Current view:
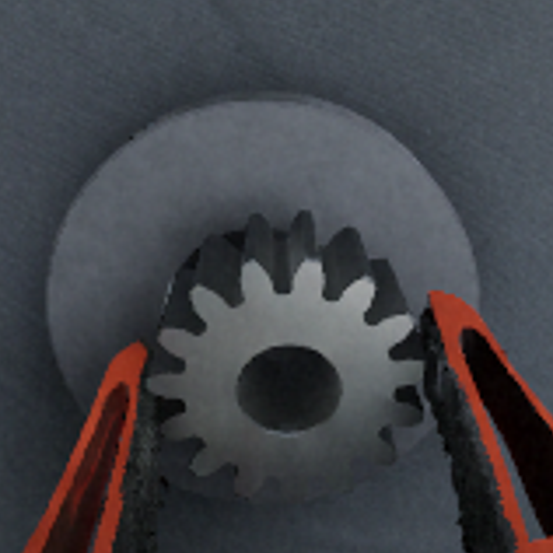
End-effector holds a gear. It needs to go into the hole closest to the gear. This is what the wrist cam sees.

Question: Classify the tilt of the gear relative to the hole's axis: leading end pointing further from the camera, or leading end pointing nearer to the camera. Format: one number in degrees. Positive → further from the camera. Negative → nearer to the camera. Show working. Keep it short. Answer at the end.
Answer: If it were straight, the gear would be seen about 22° from end-on
It's seen about 24° from end-on
Its tail end leans 24 - 22 = 2° further from the camera, so its leading end points nearer to the camera
Final answer: -2
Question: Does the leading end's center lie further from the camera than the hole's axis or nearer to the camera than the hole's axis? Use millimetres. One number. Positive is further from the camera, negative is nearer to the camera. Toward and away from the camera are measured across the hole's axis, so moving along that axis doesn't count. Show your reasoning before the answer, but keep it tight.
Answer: Leading end at [286, 323], hole at [260, 322]
Gap along the axis ≈ 33.7 mm
Pushed straight in, it lands at [286, 264]
Its miss has a component of 59.3 px nearer to the camera
Scale that way ≈ 4.27 px/mm
Offset = 59.3 / 4.27 = 13.9 mm
Final answer: -13.9
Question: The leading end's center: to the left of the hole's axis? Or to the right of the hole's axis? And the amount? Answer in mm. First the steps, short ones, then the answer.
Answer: Leading end at [286, 323], hole at [260, 322]
Gap along the axis ≈ 33.7 mm
Pushed straight in, it lands at [286, 264]
Its miss has a component of 22.9 px to the right
Scale that way ≈ 4.58 px/mm
Offset = 22.9 / 4.58 = 5.0 mm
Final answer: Right, 5.0 mm
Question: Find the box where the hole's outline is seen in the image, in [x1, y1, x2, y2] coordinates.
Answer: [162, 228, 358, 409]
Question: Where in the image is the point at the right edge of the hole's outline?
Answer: [359, 327]
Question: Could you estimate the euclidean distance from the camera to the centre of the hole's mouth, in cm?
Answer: 18.1 cm
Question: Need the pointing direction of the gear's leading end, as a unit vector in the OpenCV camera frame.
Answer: [-0.02, -0.19, 0.98]
